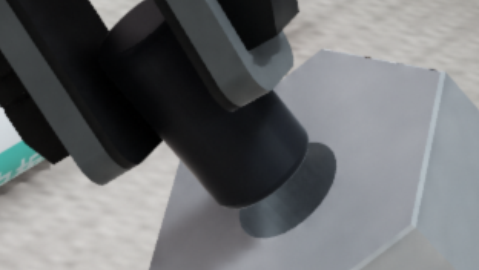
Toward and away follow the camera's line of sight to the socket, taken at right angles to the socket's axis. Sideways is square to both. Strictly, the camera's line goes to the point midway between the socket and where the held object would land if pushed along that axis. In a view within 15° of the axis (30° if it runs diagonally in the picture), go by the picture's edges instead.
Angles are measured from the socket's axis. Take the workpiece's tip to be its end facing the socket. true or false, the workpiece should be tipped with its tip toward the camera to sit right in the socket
false

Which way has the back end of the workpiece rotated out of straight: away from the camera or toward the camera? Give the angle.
Away from the camera, 9°

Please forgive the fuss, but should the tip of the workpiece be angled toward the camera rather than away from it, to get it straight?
No
